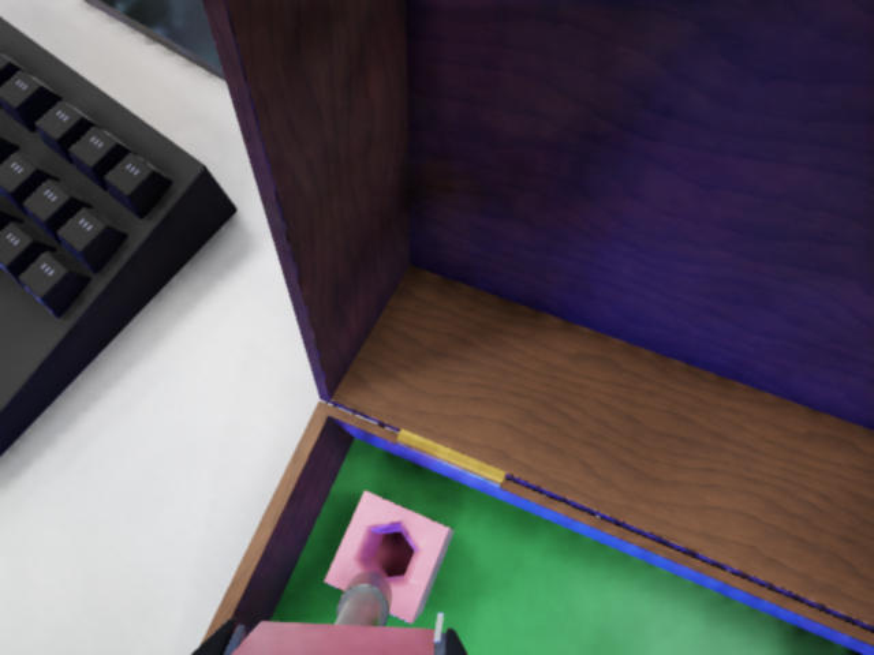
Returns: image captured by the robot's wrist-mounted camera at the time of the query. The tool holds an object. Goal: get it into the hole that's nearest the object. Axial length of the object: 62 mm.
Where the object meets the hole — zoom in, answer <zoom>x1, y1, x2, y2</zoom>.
<zoom>280, 455, 480, 655</zoom>
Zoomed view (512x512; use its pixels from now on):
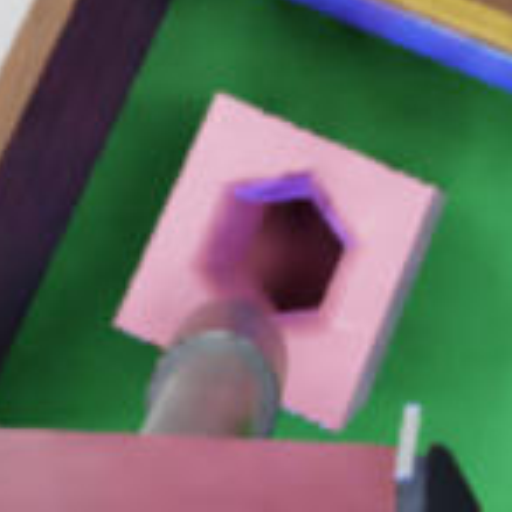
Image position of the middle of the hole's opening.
(275, 256)
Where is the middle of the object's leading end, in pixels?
(227, 361)
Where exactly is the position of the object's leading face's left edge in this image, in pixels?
(166, 362)
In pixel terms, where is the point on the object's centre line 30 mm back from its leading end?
(191, 460)
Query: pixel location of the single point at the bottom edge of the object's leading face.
(226, 425)
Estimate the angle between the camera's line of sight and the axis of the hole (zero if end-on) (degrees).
9°
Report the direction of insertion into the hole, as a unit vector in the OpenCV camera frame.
[0.08, 0.33, 0.94]
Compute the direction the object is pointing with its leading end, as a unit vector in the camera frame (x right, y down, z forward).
[-0.02, 0.18, 0.98]
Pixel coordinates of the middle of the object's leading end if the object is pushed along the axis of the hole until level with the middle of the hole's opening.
(256, 348)
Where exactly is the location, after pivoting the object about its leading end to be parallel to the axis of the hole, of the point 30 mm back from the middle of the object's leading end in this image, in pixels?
(155, 391)
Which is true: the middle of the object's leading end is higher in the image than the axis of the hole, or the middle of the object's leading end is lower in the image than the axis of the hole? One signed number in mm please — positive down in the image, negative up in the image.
9.0
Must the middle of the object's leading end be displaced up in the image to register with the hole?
yes
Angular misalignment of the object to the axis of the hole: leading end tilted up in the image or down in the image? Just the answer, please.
up
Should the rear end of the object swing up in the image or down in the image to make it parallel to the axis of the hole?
up
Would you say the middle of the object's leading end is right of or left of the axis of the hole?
left
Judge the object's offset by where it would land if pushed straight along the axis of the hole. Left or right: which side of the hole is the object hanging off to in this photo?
left
